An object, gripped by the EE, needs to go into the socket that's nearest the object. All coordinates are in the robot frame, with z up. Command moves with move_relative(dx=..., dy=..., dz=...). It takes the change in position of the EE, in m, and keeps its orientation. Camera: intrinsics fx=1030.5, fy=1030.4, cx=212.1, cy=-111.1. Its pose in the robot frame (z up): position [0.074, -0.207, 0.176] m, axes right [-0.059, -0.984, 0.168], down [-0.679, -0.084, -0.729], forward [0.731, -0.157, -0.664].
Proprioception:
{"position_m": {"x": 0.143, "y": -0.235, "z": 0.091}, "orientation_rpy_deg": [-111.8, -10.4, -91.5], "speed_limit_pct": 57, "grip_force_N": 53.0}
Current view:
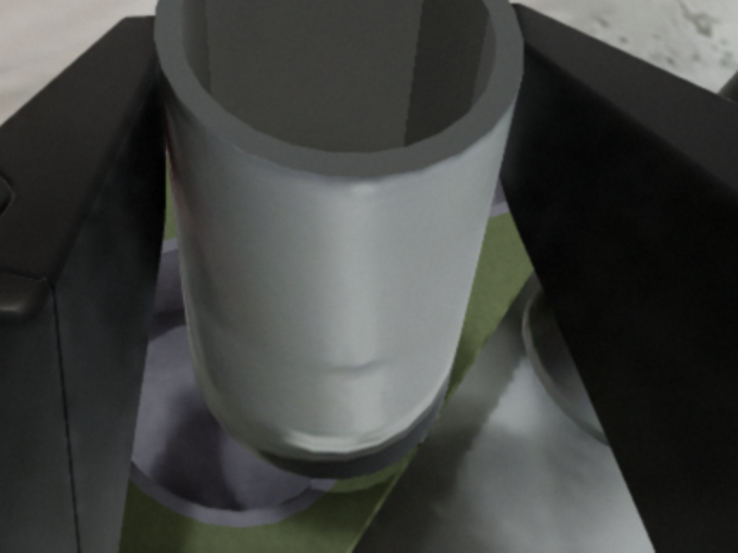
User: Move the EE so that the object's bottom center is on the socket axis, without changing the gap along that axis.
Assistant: move_relative(dx=0.000, dy=0.011, dz=0.000)
